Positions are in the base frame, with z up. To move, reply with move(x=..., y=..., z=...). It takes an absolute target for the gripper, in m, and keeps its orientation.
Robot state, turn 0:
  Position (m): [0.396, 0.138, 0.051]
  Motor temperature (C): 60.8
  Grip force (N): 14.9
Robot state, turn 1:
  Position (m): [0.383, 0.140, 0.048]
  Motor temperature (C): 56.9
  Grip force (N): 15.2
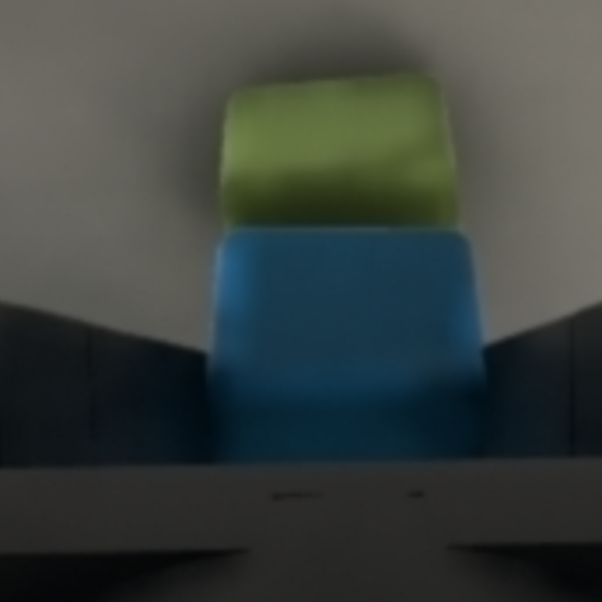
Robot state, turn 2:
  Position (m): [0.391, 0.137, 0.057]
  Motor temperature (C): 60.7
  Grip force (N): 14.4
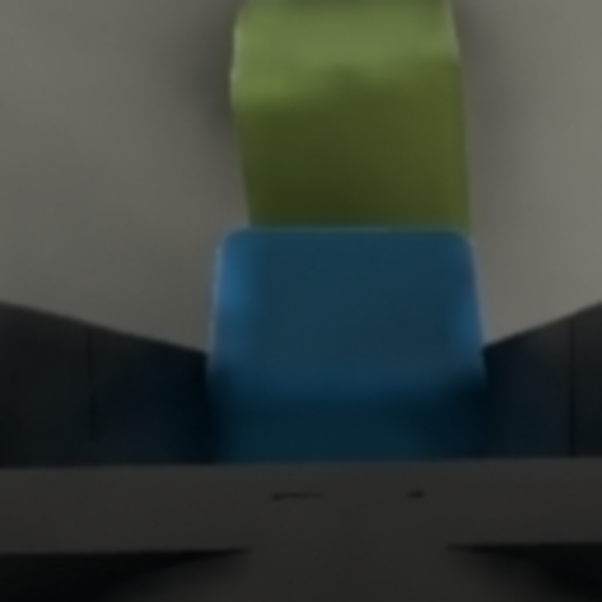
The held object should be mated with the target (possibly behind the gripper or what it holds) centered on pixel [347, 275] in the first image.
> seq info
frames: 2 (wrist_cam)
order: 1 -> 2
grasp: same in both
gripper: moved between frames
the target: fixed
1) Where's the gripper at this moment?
[0.391, 0.137, 0.057]
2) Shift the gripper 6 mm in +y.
move(x=0.391, y=0.143, z=0.057)
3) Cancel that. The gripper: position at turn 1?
[0.383, 0.140, 0.048]
